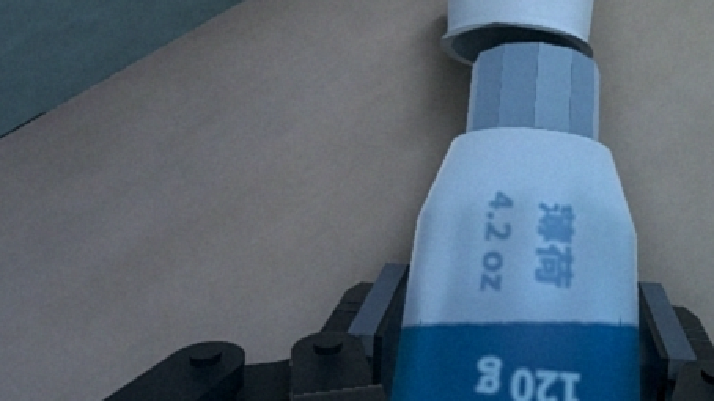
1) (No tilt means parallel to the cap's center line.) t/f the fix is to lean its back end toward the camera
false
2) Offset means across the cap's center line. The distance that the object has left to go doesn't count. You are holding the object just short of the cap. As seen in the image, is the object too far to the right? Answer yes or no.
Yes
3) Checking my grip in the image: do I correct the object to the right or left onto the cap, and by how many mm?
Left, 5.5 mm
